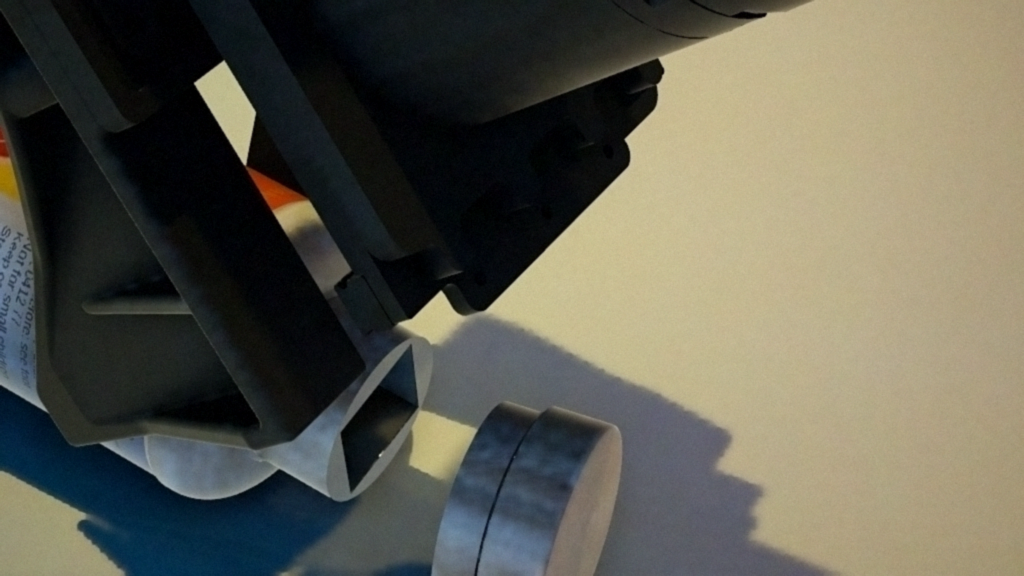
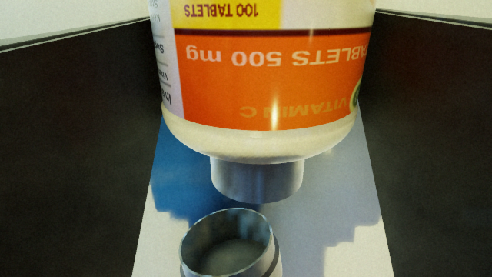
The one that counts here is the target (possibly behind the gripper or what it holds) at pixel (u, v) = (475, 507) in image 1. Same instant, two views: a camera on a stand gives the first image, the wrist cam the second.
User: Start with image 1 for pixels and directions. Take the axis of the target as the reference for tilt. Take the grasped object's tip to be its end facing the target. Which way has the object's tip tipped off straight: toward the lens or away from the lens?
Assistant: Toward the lens, by 3°.
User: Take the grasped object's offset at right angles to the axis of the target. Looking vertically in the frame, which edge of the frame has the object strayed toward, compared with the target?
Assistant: The top edge
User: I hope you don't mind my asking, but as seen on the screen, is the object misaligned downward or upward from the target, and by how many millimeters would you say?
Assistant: Upward, 9.1 mm
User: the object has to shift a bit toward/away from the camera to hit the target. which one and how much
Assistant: toward, 13.3 mm
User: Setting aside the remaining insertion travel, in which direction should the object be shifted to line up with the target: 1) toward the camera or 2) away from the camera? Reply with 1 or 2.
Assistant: 1
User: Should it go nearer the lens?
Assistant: Yes
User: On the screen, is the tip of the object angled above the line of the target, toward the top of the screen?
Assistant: No
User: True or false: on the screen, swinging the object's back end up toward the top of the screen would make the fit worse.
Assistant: True
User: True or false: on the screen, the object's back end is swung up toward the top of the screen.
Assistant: True
